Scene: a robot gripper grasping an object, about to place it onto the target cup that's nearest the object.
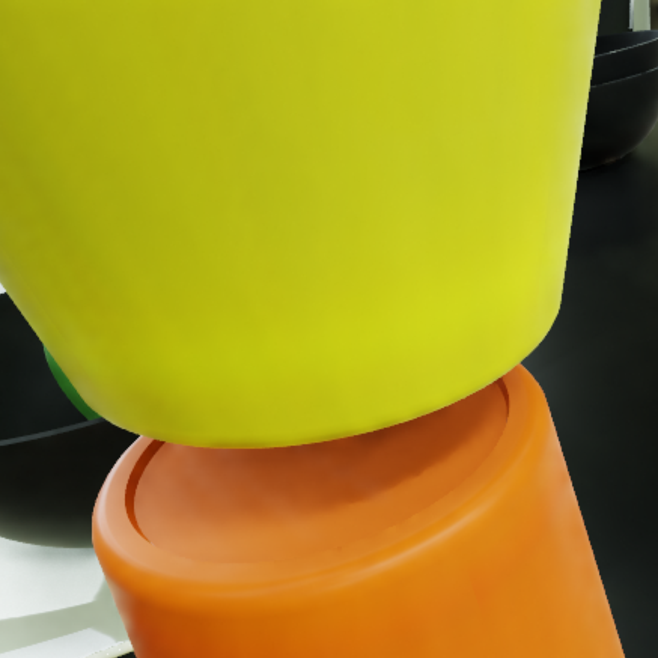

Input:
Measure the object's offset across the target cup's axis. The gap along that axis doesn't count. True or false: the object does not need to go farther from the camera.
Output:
True
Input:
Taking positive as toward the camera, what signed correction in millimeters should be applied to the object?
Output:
+4 mm
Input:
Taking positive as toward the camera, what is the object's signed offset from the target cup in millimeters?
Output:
-4 mm
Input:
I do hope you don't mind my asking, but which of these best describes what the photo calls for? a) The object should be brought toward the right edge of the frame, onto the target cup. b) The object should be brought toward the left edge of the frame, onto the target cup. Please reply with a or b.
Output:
b
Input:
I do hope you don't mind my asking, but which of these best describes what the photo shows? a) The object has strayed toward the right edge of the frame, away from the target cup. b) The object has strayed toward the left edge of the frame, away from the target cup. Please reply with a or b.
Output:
a
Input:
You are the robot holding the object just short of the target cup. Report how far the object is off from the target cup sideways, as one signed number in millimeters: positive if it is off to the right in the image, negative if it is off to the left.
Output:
+5 mm
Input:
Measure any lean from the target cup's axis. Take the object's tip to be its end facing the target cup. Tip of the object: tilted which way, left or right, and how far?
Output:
4° to the left
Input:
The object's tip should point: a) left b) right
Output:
b
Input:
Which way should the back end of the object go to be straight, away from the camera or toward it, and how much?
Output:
Away from the camera, 3 degrees.
